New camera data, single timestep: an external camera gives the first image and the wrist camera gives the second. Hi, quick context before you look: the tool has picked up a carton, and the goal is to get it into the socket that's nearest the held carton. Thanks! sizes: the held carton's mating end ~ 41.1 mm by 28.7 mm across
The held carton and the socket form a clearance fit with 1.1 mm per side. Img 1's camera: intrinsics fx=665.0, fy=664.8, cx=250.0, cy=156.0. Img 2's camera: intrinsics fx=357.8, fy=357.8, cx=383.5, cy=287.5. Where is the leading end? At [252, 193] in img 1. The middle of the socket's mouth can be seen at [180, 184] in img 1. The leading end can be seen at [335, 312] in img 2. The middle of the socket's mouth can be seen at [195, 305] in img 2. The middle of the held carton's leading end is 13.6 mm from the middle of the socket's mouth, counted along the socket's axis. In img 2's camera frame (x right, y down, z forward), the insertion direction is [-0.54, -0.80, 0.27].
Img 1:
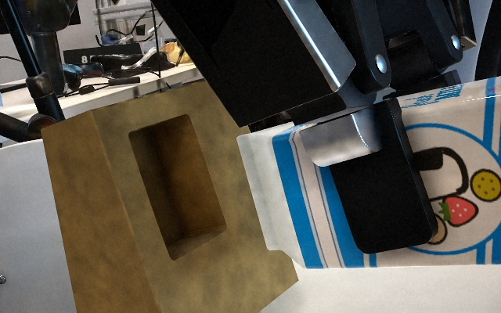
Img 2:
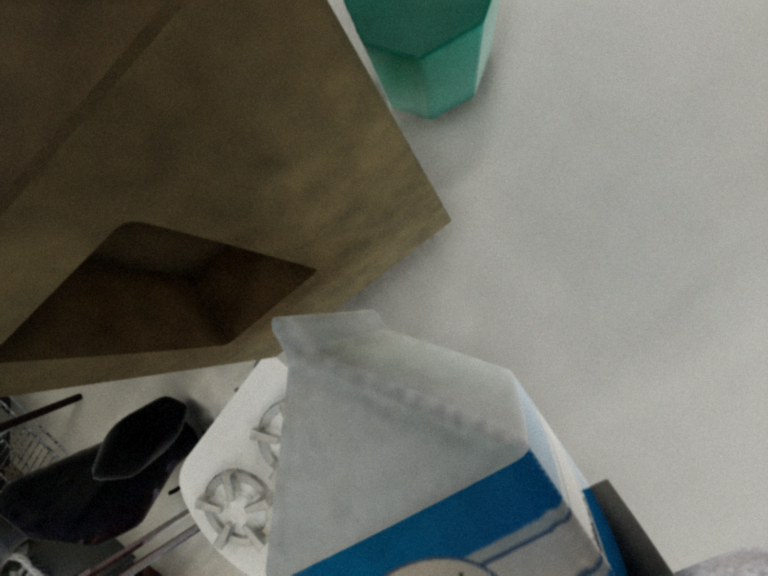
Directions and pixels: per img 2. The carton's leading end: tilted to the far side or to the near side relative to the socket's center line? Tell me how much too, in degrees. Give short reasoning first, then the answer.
Leading end at [335, 312]
30 mm back along its center line: [423, 459]
If it were straight, that would be at [426, 461]
The difference has a component of 3.2 px to the far side
At about 1.37 px/mm, that's 3.2 / 1.37 = 2.3 mm
Its tail end leans asin(2.3 / 30) = 4° that way, so its leading end points to the near side
Answer: 4° to the near side
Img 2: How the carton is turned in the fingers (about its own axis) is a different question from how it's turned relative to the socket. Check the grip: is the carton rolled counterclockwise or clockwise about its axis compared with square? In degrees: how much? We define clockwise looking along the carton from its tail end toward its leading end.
1° counterclockwise
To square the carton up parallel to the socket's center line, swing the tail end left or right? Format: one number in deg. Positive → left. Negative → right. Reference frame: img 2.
0
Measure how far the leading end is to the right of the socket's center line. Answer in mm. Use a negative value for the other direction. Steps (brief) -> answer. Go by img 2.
Leading end at [335, 312], socket at [195, 305]
Gap along the axis ≈ 13.6 mm
Pushed straight in, it lands at [301, 256]
Its miss has a component of 116.3 px right
Scale that way ≈ 5.58 px/mm
Offset = 116.3 / 5.58 = 20.8 mm
Answer: 20.8
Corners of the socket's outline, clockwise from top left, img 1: [125, 132], [188, 112], [228, 229], [170, 262]
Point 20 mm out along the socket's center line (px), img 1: [225, 172]
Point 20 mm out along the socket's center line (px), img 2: [243, 404]
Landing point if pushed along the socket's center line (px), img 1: [222, 200]
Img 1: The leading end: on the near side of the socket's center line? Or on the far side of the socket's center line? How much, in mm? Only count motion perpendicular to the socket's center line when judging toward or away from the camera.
18.9 mm to the far side
